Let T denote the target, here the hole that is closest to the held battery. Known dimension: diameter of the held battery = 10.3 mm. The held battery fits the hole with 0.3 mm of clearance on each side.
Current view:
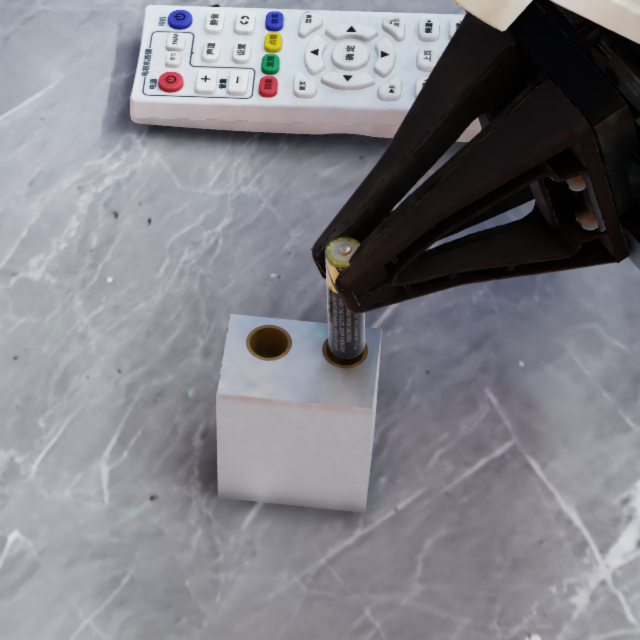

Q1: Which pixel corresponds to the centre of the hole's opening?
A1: [345, 350]
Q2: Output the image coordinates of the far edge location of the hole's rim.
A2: [345, 335]
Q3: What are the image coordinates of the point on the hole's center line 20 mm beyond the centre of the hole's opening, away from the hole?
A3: [347, 305]
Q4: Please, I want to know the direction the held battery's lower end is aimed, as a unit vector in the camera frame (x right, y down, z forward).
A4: [0.03, 0.59, 0.81]
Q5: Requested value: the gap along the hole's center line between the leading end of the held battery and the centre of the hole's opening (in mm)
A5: 2.4 mm
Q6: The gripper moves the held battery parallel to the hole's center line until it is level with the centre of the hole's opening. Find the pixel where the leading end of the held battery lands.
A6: [346, 350]
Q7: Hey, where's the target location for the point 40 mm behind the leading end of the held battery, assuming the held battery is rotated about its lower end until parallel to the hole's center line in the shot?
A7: [352, 252]
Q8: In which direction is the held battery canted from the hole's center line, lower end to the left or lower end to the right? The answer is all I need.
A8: right
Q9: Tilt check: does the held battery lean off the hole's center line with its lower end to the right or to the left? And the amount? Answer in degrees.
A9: right, 3°
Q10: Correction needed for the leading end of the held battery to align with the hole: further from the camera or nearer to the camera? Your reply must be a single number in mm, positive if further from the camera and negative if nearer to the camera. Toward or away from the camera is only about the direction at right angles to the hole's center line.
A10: 0.1
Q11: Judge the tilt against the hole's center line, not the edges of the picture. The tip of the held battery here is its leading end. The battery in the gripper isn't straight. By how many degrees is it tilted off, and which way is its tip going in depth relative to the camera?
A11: 3°, tip away from the camera
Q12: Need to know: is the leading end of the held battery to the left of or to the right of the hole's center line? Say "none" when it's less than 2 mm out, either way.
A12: none
